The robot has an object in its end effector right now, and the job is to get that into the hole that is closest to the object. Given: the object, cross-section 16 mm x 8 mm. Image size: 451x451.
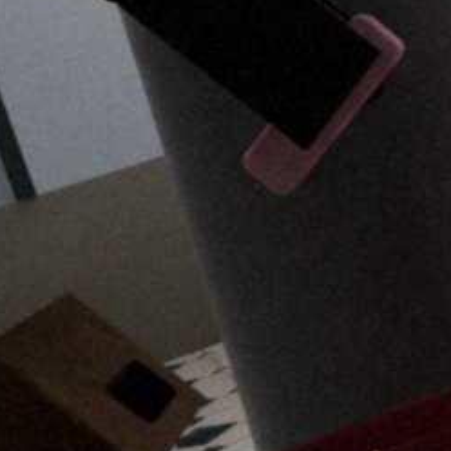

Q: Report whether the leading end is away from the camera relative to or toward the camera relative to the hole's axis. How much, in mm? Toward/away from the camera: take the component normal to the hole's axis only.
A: Away, 0.9 mm

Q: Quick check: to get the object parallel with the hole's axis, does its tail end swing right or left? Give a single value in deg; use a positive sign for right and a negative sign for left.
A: -1
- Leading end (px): (267, 176)
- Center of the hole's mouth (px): (142, 390)
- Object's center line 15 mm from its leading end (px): (334, 92)
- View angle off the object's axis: 79°
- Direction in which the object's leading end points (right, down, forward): [-0.63, 0.74, 0.22]
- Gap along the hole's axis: 36.6 mm
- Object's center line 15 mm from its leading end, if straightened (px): (332, 91)
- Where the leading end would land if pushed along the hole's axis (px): (120, 370)
